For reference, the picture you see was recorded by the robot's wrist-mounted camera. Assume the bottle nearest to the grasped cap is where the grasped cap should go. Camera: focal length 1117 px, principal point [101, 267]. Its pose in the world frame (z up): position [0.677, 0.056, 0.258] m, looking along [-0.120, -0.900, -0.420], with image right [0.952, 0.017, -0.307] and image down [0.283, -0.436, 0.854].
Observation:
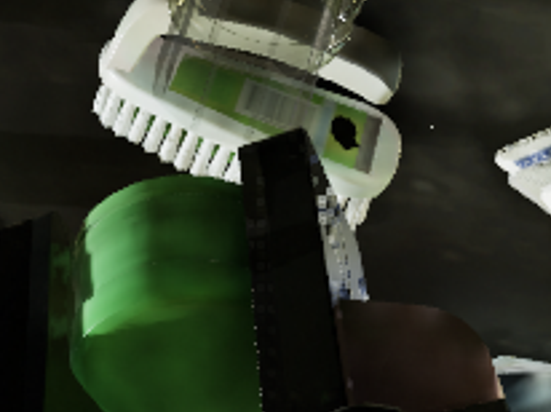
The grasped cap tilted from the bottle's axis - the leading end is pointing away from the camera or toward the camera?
away
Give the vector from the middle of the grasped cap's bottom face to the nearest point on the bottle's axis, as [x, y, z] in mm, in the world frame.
[-0.3, 2.3, 0.0]
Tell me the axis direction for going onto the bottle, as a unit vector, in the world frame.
[0.00, 0.00, -1.00]
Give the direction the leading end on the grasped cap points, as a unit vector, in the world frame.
[-0.28, -0.27, -0.92]
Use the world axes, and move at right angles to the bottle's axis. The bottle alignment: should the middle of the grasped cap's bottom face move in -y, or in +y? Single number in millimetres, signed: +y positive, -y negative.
2.3
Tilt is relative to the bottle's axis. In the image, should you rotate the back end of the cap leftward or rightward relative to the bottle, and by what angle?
Leftward, 15°
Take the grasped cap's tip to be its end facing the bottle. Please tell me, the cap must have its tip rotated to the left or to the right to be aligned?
To the right.
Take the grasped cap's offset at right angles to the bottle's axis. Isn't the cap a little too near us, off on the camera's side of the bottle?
No
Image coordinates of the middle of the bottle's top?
[228, 99]
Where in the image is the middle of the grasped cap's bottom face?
[182, 251]
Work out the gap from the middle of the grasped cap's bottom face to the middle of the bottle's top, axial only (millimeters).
20.5 mm
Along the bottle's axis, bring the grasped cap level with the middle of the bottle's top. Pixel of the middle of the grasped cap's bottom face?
[228, 110]
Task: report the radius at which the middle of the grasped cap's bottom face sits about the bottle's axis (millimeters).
2.3 mm
